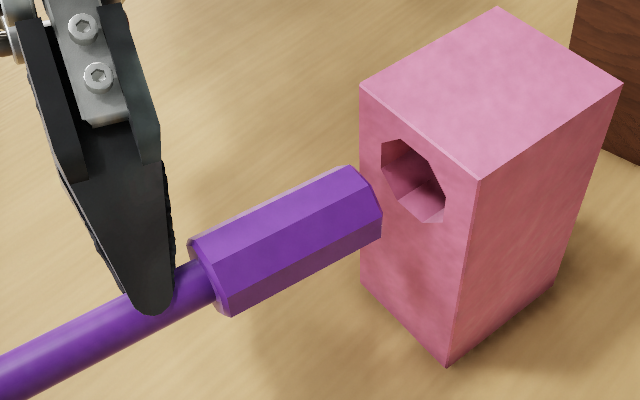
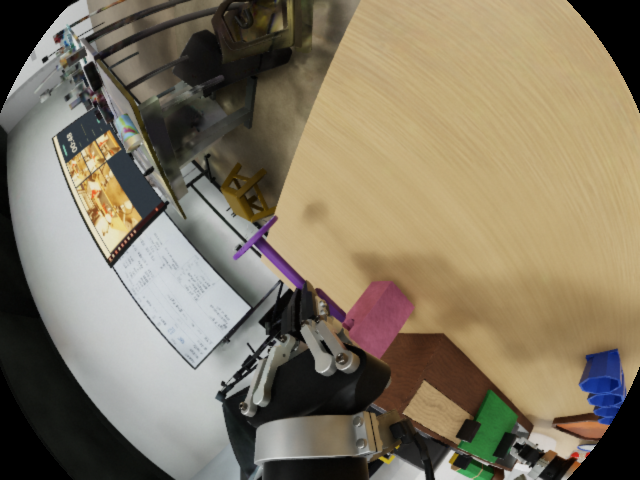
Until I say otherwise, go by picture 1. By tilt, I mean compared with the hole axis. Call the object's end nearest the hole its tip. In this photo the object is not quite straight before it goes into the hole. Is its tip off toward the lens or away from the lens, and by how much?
Toward the lens, 2°
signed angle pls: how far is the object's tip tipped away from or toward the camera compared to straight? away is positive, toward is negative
-2°
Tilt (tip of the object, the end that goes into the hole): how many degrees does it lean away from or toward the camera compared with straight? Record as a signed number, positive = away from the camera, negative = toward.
-2°
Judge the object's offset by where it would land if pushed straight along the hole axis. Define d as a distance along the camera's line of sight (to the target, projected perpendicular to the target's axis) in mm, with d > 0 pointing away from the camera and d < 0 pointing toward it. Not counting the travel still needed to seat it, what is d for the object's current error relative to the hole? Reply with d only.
1.5
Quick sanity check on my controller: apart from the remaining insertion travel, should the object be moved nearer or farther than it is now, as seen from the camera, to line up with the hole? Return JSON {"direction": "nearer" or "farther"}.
{"direction": "nearer"}
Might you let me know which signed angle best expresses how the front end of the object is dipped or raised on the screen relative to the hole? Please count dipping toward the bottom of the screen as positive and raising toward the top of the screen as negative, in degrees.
+5°
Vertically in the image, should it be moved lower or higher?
Lower
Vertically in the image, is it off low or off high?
High
